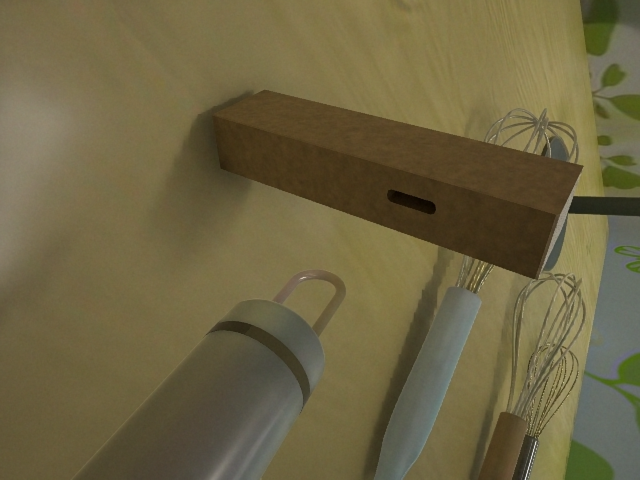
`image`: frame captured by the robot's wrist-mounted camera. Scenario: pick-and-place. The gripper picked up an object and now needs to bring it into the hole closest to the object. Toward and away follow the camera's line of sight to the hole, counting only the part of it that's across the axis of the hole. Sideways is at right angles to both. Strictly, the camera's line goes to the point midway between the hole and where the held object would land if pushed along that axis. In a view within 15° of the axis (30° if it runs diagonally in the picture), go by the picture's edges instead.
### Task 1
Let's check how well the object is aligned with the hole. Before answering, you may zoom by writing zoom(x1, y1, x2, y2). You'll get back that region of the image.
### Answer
zoom(190, 170, 470, 450)
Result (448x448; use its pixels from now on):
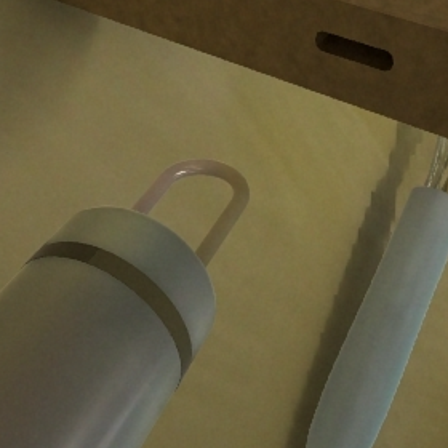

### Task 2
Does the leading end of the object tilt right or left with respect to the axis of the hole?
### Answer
left

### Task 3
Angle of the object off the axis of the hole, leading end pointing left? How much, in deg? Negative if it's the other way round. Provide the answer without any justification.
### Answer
5

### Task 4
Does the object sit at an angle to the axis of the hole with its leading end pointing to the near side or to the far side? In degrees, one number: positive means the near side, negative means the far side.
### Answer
-7

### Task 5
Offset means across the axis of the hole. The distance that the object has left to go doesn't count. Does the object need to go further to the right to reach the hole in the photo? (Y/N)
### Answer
Y

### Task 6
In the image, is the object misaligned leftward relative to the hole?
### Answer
Yes

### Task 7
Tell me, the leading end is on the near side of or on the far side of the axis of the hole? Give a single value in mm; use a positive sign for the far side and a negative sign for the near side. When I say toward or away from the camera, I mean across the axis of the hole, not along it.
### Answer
-0.8

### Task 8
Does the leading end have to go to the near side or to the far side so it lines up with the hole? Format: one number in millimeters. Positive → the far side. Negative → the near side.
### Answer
0.8

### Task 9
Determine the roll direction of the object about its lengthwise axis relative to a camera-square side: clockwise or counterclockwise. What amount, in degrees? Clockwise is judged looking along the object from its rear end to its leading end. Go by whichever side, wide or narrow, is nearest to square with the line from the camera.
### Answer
counterclockwise, 27°

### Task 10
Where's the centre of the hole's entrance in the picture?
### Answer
(353, 50)

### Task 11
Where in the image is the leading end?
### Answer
(221, 164)

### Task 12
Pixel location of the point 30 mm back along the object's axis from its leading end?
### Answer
(92, 335)

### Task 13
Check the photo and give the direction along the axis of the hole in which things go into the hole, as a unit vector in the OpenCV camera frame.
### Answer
[0.56, -0.51, 0.66]

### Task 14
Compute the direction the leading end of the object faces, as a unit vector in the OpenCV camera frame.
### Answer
[0.43, -0.50, 0.75]

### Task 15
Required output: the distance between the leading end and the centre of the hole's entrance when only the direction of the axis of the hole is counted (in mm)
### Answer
35.8 mm

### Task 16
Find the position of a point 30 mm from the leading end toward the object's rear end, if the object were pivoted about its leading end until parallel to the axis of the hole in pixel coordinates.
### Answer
(59, 328)

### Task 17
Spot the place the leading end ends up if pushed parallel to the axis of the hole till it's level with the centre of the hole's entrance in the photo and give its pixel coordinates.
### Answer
(346, 38)

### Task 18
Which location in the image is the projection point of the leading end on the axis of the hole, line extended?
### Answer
(230, 179)
